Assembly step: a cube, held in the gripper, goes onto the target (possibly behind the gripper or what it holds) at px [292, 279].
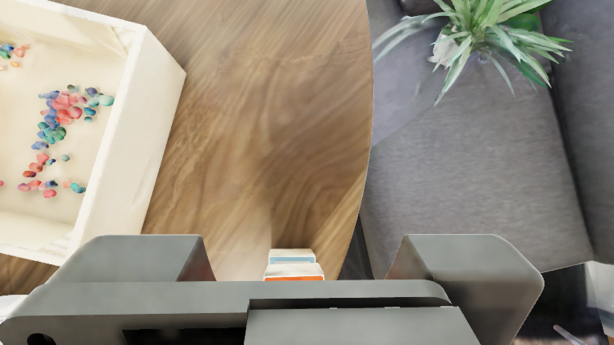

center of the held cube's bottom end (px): (293, 290)
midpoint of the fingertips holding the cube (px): (292, 287)
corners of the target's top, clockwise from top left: (269, 257), (315, 256), (316, 301), (269, 302)
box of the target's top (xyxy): [269, 256, 316, 302]
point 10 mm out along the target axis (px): (292, 284)
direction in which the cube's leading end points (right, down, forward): [-0.05, 0.08, 1.00]
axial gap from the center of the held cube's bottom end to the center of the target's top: 1.4 cm
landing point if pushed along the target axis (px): (293, 282)
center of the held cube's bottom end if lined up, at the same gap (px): (292, 286)
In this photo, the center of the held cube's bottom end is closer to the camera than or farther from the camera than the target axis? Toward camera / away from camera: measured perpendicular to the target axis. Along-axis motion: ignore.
farther
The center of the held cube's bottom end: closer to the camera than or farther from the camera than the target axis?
farther
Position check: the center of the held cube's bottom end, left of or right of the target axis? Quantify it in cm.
0.1 cm right
